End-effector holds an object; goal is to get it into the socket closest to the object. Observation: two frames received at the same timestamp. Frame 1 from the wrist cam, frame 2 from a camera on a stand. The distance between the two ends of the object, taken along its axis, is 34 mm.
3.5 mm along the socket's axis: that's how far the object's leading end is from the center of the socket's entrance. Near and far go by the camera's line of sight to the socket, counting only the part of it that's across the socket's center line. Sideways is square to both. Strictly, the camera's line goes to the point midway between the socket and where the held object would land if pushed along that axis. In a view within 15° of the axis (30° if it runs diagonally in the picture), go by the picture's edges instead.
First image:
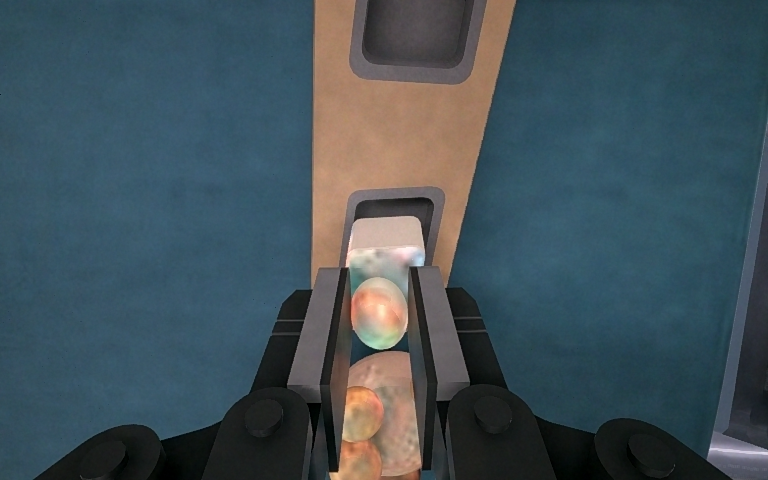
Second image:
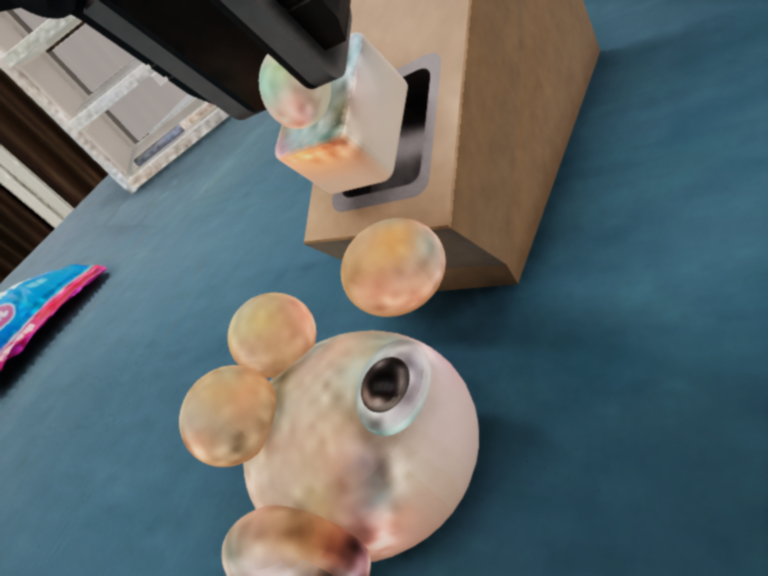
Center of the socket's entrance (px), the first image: [388, 240]
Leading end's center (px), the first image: [380, 254]
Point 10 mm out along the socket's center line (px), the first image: [388, 259]
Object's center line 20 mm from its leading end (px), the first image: [379, 293]
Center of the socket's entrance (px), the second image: [384, 134]
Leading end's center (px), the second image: [368, 140]
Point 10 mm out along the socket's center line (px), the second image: [360, 115]
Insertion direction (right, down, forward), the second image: [0.58, 0.23, 0.78]
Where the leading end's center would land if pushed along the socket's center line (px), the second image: [376, 146]
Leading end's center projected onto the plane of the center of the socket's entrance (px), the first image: [380, 247]

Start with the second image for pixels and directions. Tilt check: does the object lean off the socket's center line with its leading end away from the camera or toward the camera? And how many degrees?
3° toward

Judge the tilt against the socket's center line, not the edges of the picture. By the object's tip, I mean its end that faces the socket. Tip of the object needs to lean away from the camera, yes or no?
Yes

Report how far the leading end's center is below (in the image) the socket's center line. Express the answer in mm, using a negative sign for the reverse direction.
4

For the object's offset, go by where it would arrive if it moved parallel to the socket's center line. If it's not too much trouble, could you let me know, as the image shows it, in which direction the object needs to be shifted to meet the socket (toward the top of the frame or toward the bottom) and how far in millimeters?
Toward the top of the frame, 4 mm

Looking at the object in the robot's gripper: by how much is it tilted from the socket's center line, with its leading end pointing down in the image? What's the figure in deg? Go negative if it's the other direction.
3

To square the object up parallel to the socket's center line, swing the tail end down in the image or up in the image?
Down
